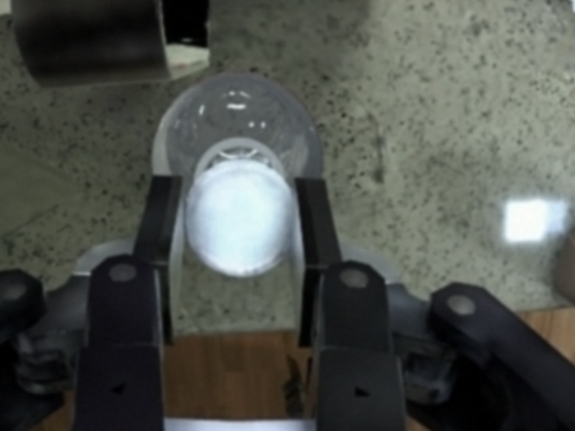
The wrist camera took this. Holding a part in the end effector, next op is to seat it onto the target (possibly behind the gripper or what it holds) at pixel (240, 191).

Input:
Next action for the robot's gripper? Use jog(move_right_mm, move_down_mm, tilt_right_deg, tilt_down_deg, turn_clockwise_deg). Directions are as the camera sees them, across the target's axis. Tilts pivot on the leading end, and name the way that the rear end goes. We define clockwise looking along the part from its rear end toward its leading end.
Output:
jog(0.2, -0.2, 0, 8, 0)
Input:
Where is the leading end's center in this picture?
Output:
[240, 215]
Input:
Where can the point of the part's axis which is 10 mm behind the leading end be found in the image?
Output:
[240, 220]
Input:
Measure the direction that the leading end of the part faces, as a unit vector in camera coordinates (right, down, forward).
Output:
[-0.04, -0.19, 0.98]
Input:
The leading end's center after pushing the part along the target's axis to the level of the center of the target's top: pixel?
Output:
[240, 192]
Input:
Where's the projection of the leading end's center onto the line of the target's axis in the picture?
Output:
[240, 214]
